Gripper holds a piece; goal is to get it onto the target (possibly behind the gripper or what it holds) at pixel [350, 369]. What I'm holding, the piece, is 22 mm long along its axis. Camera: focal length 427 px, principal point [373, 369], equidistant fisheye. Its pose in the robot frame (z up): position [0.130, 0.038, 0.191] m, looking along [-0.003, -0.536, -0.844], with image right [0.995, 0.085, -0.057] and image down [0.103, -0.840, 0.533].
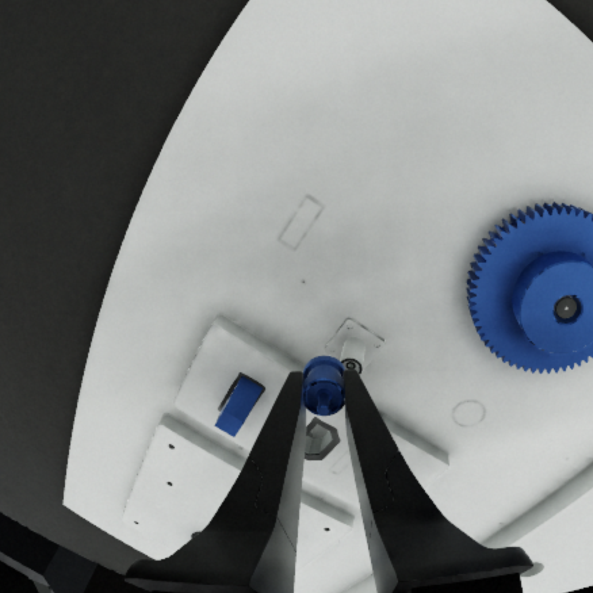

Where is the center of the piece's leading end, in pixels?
[324, 374]
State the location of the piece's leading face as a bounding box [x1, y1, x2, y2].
[302, 354, 346, 393]
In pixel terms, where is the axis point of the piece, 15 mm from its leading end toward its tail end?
[324, 398]
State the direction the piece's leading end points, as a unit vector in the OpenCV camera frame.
[-0.09, -0.47, 0.88]
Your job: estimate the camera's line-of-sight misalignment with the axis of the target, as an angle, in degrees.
33
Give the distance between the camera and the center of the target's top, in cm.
14.8 cm
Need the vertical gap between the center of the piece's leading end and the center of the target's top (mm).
6
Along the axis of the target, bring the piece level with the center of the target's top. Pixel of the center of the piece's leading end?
[327, 365]
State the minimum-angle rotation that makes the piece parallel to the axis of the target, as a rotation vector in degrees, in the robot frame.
[5, -8, 0]
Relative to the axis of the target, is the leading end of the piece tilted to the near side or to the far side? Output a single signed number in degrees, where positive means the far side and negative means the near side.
6
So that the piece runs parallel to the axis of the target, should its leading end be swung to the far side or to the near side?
Near side
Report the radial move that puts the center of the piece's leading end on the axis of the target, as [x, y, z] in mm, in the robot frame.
[8.1, -0.6, 0.0]
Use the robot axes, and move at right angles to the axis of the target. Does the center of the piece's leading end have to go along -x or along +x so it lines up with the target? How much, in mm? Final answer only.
8 mm +x
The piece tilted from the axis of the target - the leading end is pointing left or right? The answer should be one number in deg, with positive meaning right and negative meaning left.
-7
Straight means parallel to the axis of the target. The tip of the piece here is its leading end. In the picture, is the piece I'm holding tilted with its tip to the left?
Yes
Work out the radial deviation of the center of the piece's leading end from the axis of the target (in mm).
8
